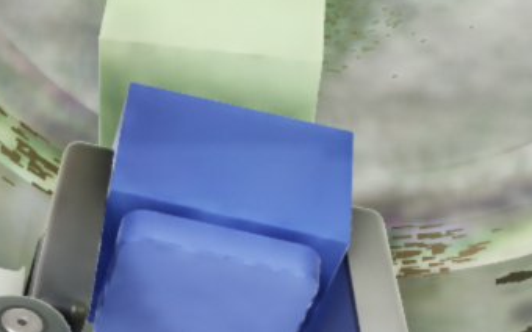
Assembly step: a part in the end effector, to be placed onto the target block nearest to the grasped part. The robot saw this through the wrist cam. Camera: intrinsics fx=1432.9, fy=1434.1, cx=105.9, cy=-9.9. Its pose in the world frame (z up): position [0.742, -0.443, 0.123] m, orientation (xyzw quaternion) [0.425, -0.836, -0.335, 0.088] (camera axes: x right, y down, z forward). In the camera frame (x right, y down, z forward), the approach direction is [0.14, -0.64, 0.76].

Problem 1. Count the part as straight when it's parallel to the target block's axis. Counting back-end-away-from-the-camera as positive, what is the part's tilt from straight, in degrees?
4.1 degrees
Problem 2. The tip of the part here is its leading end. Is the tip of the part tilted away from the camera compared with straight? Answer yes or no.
no
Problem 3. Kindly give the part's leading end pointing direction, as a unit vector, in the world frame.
[0.05, -0.05, -1.00]
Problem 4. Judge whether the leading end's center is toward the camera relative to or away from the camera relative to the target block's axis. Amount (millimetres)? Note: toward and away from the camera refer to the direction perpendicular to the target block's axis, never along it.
Away, 2.5 mm
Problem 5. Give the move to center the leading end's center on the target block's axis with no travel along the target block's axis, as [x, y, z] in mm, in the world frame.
[3.7, 0.4, 0.0]
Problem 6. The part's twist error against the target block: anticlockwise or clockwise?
The twist error is clockwise.
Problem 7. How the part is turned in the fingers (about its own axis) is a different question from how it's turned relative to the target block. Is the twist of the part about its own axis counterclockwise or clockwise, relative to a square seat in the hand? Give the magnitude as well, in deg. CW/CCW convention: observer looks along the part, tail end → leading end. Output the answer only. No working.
Counterclockwise, 1.4 degrees
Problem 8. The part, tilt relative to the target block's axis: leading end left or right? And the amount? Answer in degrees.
Right, 0.5 degrees
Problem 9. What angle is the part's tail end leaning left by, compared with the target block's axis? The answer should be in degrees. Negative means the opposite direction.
0.5
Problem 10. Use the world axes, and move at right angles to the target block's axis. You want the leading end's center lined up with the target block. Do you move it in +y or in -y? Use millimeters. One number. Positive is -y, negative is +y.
-0.4
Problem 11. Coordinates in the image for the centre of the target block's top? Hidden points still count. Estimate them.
[204, 128]
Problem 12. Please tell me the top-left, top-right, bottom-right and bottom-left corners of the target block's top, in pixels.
[97, 36], [324, 59], [301, 213], [96, 189]
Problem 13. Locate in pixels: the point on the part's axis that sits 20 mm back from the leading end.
[203, 290]
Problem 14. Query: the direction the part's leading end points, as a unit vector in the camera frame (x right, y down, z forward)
[0.15, -0.69, 0.71]
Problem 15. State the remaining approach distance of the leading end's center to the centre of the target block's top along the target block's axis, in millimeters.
6.5 mm
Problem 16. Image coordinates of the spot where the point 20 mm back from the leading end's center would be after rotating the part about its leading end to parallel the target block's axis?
[205, 284]
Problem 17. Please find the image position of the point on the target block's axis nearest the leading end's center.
[200, 160]
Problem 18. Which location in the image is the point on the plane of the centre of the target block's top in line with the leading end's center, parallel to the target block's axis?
[221, 142]
